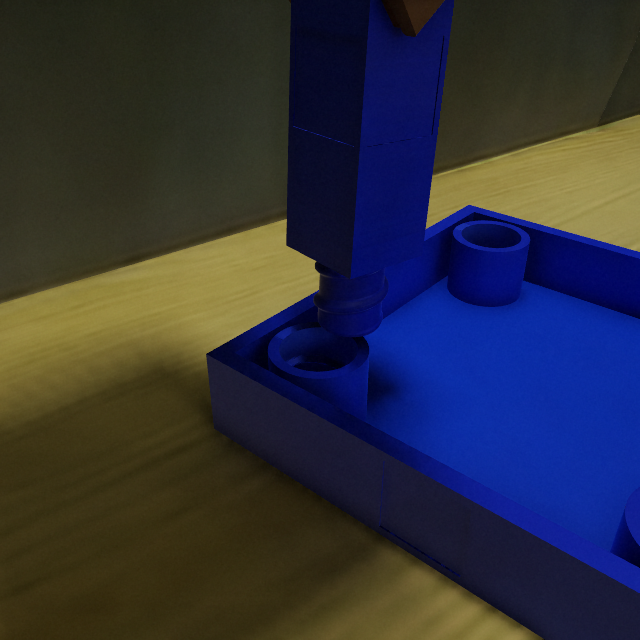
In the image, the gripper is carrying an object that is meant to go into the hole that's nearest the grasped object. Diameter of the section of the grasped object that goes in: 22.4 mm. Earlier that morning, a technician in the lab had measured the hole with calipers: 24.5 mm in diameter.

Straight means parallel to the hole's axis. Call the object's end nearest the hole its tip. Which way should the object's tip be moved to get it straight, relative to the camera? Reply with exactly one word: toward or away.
away
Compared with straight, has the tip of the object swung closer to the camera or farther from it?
closer
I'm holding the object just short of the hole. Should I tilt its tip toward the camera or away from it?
Away from the camera.
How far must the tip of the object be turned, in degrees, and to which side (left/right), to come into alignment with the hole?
2 degrees, right
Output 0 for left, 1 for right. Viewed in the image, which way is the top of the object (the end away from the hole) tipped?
1
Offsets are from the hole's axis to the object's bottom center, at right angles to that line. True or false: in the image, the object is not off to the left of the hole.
True
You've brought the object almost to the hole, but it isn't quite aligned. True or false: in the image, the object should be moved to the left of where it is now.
True
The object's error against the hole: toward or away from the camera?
Away
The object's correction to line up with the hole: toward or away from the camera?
Toward
